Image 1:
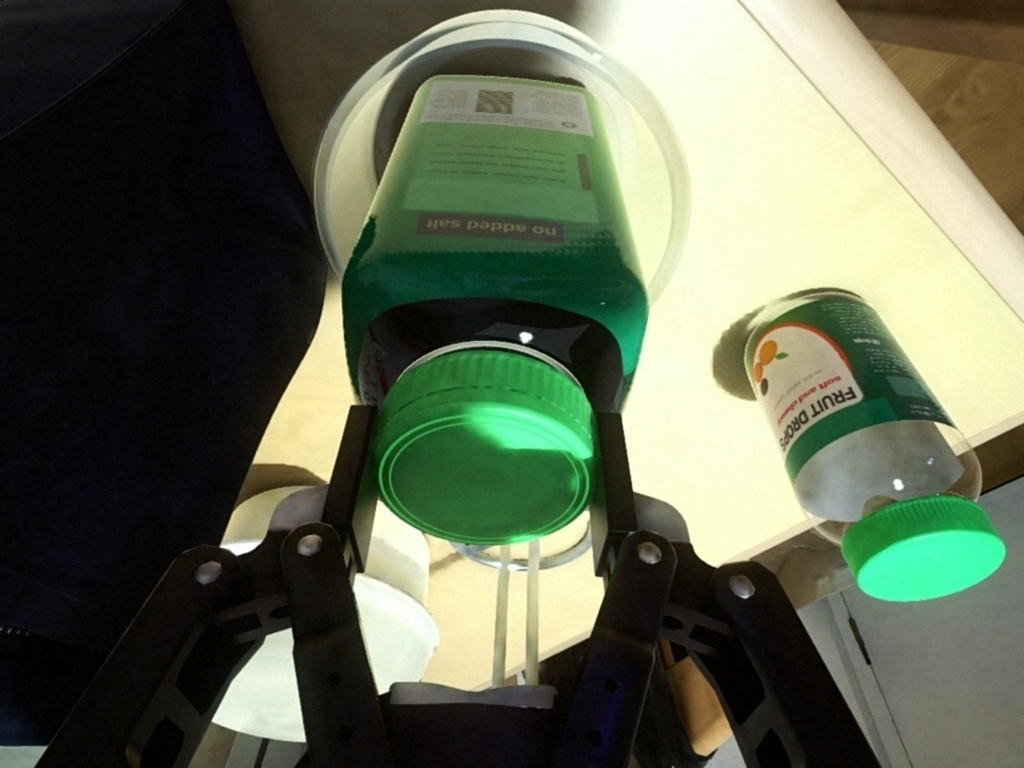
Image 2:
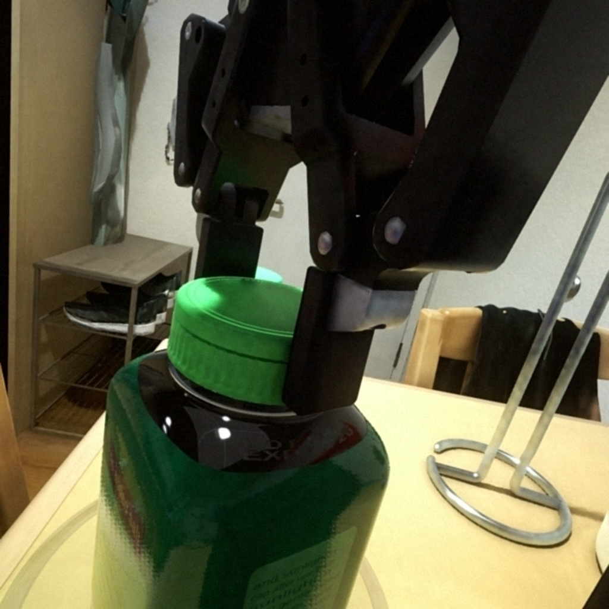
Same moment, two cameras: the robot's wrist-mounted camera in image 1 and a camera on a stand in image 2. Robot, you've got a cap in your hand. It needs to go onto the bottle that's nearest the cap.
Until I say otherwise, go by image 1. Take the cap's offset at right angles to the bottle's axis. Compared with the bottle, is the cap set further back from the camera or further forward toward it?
Further back

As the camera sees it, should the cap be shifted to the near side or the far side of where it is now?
the near side

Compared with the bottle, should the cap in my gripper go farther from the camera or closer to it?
It should go closer to the camera.
